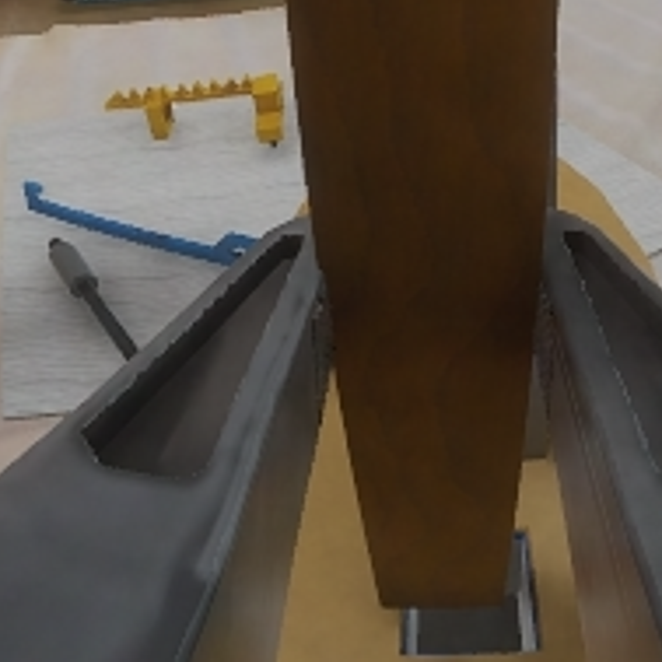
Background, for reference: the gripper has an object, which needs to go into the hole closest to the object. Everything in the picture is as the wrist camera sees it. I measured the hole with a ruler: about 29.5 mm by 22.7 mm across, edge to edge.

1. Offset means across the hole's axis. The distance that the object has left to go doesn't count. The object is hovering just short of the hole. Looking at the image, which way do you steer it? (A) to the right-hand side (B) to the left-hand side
A
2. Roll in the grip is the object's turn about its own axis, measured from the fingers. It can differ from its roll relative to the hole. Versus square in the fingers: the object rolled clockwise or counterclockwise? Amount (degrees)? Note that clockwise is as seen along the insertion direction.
0 deg
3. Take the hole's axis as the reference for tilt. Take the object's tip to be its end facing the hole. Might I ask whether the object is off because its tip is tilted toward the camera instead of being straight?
No
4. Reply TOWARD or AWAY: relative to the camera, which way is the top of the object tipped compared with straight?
TOWARD
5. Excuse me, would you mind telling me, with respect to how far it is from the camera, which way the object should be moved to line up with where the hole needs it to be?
Nearer the camera
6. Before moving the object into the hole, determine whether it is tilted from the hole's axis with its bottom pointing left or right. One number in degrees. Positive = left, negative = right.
1
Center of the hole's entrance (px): [469, 590]
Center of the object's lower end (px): [441, 563]
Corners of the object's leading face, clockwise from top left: [385, 518], [496, 517], [502, 608], [382, 610]
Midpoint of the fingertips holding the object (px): [431, 250]
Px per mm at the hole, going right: 5.4
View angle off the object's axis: 22 deg
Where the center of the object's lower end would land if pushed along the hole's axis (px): [442, 571]
